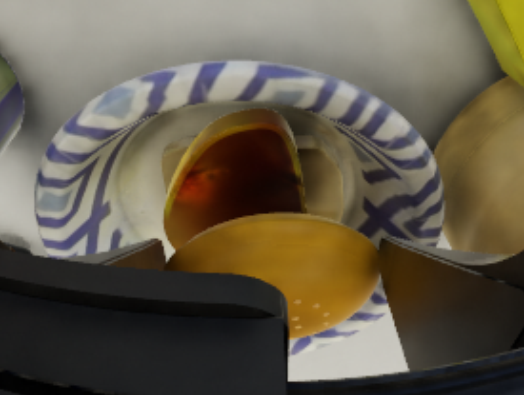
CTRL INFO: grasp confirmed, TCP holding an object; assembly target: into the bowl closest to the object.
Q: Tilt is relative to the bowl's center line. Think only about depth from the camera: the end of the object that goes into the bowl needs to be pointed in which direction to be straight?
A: Away from the camera
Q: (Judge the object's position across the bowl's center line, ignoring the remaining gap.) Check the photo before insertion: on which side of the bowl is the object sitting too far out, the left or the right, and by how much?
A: The right, 10 mm
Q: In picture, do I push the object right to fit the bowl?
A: No
